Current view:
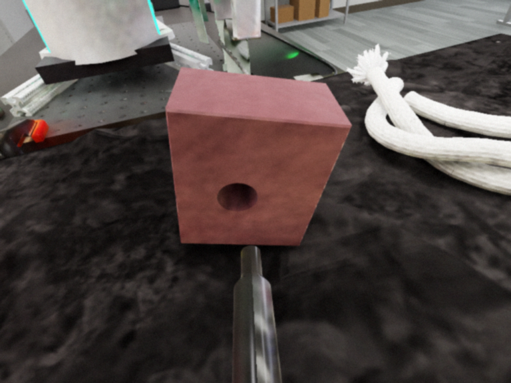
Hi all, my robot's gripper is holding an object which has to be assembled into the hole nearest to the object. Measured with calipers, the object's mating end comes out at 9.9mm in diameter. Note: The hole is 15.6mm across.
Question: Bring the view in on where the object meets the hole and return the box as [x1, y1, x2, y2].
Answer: [140, 150, 370, 380]
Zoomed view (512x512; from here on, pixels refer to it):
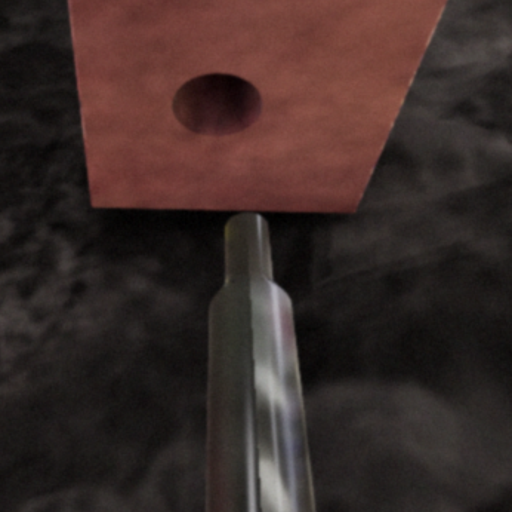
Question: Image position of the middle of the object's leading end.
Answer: (246,227)
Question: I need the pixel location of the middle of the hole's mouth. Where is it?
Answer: (217,106)
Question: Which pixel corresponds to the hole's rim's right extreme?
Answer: (262,104)
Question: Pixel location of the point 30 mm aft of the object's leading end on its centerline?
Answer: (257,459)
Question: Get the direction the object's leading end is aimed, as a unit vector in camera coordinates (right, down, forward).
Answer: [-0.05, -0.56, 0.83]
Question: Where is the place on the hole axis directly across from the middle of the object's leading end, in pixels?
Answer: (220,235)
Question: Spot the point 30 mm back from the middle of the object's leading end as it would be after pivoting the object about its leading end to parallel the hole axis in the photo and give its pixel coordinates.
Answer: (261,479)
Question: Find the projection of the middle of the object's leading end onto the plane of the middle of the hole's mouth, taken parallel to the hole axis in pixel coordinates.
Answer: (239,98)
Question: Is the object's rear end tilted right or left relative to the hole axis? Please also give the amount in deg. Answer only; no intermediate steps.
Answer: left, 1°
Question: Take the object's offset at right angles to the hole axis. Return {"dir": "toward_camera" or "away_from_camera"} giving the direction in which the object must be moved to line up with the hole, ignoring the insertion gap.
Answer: {"dir": "away_from_camera"}
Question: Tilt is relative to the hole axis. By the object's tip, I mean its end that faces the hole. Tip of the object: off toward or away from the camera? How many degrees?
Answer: Away, 11°
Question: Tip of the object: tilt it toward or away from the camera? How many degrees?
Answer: Toward, 11°
